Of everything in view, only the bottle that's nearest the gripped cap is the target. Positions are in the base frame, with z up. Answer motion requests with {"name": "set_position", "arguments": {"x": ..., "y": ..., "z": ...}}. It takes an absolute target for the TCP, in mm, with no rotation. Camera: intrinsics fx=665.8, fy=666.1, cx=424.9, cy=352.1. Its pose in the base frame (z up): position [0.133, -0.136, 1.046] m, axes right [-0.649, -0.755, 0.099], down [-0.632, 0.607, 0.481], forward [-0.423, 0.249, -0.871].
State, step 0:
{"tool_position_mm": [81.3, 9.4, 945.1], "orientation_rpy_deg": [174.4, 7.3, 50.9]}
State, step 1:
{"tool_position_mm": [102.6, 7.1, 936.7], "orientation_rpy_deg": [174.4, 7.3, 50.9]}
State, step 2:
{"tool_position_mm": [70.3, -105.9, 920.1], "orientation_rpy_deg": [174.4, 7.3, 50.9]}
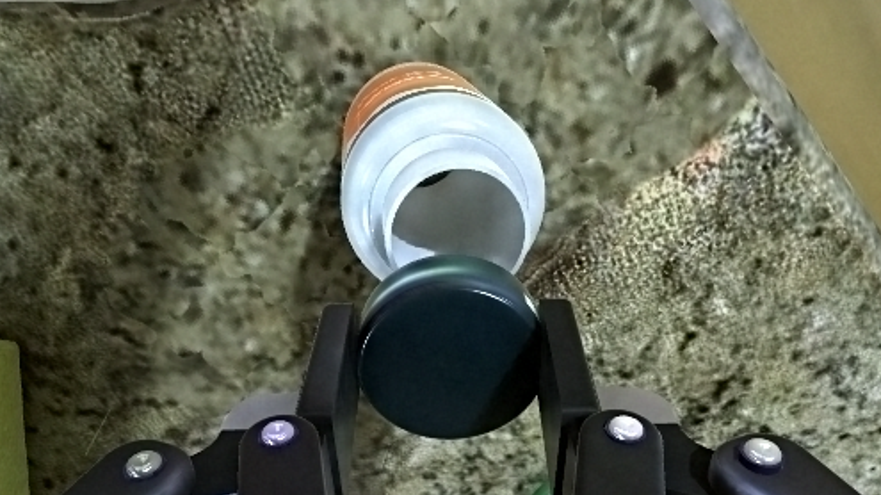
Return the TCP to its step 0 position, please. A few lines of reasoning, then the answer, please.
Now at [70.3, -105.9, 920.1]
Move by [11.0, 115.3, 25.0]
x: 70.3 + 11.0 = 81.3
y: -105.9 + 115.3 = 9.4
z: 920.1 + 25.0 = 945.1
Final answer: {"name": "set_position", "arguments": {"x": 81.3, "y": 9.4, "z": 945.1}}

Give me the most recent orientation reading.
[174.4, 7.3, 50.9]
